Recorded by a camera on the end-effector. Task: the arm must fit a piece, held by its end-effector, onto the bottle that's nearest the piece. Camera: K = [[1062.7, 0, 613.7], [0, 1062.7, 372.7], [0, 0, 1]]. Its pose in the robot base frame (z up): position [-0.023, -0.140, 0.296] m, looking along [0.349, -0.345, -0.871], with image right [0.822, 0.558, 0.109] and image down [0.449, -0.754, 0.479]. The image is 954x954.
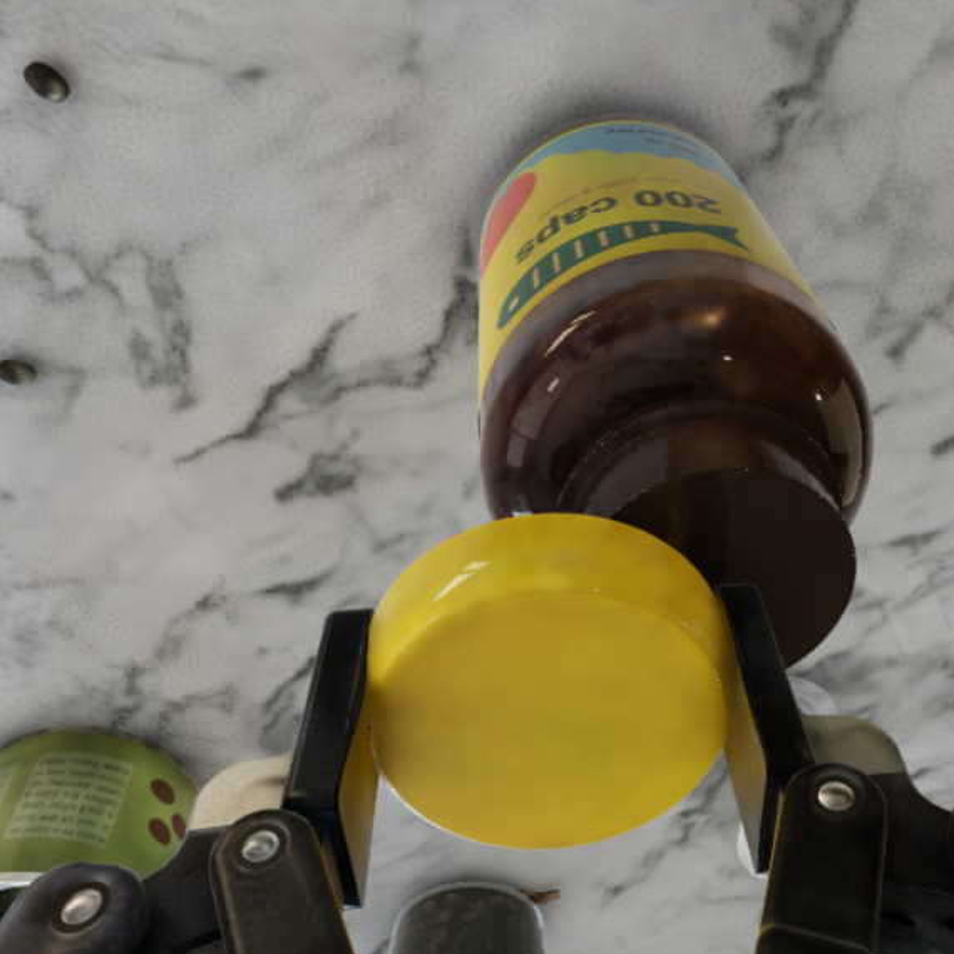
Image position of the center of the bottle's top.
[716, 588]

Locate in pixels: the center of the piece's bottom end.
[547, 658]

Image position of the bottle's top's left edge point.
[573, 615]

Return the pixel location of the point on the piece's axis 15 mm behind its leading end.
[551, 731]

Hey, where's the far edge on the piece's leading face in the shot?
[577, 780]

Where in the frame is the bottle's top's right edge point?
[859, 561]

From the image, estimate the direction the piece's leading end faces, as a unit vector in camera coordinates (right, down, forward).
[-0.10, -0.47, 0.88]

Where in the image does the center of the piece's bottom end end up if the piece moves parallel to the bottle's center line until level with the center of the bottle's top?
[543, 605]

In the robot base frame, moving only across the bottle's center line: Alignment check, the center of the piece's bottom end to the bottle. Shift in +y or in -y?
+y

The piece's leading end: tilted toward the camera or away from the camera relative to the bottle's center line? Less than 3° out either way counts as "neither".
neither

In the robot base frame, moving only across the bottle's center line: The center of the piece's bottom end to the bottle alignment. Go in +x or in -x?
+x

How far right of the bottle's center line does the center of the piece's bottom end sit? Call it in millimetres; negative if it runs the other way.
-29.2

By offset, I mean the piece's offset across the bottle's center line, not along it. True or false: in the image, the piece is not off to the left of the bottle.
False

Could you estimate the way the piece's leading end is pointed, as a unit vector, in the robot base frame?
[0.02, 0.00, -1.00]

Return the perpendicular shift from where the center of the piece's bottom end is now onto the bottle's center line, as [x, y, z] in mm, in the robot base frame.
[23.9, 17.2, 0.0]

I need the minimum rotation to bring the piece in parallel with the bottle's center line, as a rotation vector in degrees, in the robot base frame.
[0, 1, 0]

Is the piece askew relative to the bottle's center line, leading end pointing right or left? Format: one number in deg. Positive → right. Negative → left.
1

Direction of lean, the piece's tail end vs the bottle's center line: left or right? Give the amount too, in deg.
Left, 1°
